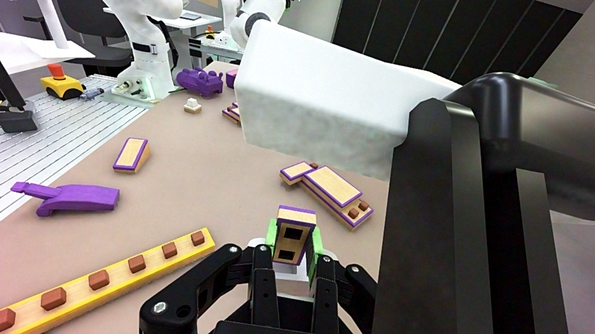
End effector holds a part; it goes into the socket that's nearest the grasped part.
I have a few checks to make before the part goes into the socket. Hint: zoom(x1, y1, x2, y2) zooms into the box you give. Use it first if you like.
zoom(230, 160, 360, 290)
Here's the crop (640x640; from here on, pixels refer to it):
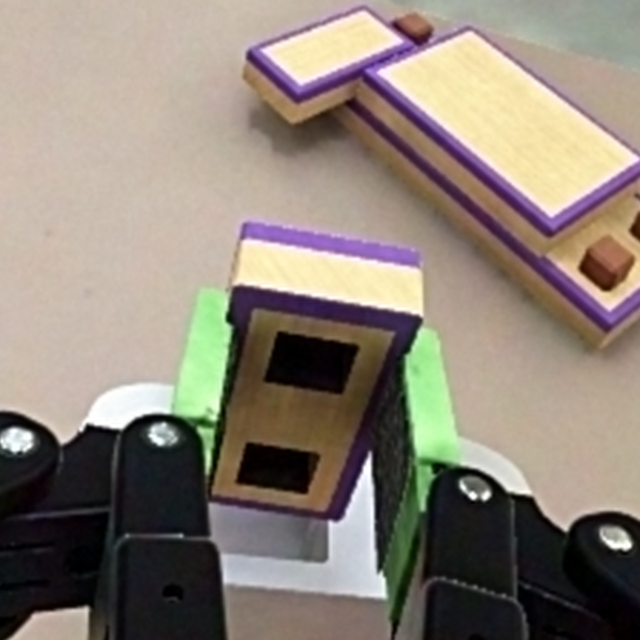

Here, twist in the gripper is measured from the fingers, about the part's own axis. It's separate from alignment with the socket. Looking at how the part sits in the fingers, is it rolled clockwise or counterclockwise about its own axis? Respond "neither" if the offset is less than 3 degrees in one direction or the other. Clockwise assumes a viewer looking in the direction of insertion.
neither

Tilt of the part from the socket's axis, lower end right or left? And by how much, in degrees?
0 degrees

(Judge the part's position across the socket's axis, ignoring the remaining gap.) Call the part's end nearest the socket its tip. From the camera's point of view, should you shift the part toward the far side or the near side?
The far side

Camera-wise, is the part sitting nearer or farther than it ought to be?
nearer

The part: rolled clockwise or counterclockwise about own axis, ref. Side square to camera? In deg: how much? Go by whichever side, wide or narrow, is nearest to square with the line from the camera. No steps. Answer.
11 degrees counterclockwise

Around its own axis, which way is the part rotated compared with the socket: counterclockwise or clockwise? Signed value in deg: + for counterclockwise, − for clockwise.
-3

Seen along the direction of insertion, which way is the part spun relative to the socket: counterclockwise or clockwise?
It's spun clockwise.

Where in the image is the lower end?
(266, 476)

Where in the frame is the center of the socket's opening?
(252, 514)

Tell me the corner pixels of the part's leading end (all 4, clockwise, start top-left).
(194, 429), (344, 453), (342, 525), (183, 501)

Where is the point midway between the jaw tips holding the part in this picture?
(305, 356)

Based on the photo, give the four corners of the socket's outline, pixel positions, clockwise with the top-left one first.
(180, 467), (328, 483), (328, 563), (170, 548)

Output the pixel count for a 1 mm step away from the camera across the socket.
4.3

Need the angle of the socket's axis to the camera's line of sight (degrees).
30

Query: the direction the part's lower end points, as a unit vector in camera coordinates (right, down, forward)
[-0.21, 0.79, 0.58]

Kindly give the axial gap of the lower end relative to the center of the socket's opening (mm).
27

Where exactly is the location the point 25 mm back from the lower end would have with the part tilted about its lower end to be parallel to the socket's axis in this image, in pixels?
(288, 403)

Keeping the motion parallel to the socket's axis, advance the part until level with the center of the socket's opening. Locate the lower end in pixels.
(246, 545)
